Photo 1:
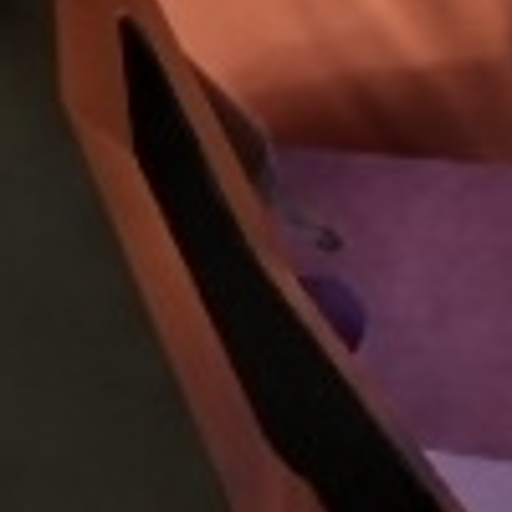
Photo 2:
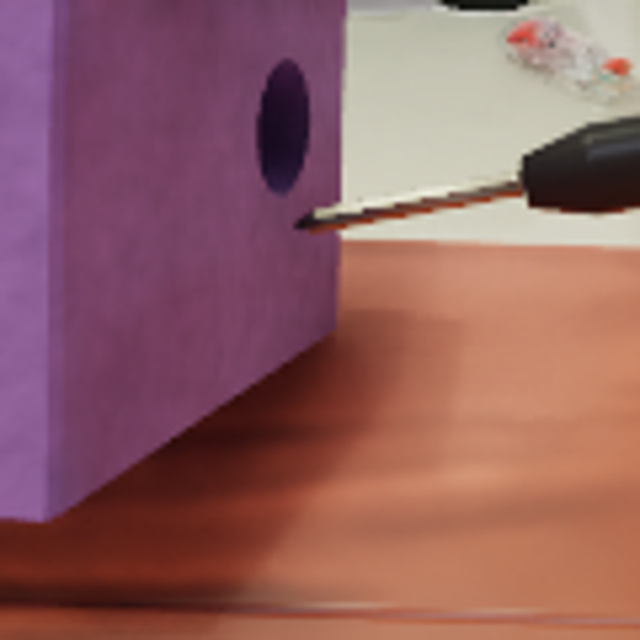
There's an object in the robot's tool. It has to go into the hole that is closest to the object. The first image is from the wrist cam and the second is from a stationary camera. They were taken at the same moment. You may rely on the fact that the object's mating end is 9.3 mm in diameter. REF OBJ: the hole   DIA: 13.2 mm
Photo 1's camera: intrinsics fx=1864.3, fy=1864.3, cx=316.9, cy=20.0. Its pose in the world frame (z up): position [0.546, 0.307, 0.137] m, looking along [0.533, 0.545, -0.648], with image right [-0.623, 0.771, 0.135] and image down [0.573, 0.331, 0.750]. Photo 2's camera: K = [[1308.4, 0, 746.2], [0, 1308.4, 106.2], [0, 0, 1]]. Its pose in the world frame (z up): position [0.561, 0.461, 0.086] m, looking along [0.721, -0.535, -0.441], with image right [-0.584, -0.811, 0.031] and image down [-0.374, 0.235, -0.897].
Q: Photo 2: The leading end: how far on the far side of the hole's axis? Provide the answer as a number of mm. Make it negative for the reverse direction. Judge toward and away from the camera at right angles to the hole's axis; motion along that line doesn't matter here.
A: -0.5

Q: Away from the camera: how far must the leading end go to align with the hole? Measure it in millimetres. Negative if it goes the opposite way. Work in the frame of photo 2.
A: 0.5

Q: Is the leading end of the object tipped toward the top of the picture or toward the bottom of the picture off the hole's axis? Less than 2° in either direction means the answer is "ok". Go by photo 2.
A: down

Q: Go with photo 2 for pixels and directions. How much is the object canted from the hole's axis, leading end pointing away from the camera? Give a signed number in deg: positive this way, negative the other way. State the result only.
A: -7

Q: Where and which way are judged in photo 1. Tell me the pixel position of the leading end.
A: [340, 250]

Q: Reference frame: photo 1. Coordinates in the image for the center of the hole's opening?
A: [308, 326]

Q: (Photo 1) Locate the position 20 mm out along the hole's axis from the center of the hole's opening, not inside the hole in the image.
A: [266, 231]

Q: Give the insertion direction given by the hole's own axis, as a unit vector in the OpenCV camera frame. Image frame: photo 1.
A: [0.21, 0.62, 0.76]

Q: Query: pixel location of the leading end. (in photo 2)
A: [289, 226]

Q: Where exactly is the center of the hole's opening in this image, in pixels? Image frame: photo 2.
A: [285, 127]

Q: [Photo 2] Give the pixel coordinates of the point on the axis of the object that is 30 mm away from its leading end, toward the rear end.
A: [602, 168]

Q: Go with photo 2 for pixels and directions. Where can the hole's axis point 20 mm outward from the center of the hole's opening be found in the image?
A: [491, 137]

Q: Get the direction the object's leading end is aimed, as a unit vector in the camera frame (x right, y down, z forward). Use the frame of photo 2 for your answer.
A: [-0.98, 0.18, -0.10]

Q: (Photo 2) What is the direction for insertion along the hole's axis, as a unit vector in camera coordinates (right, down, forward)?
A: [-1.00, -0.05, 0.03]

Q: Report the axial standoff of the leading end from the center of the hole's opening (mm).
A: 1.4 mm

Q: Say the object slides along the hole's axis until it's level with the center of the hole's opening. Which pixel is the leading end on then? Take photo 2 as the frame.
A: [275, 225]

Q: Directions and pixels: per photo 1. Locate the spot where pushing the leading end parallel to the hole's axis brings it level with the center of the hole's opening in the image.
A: [342, 257]
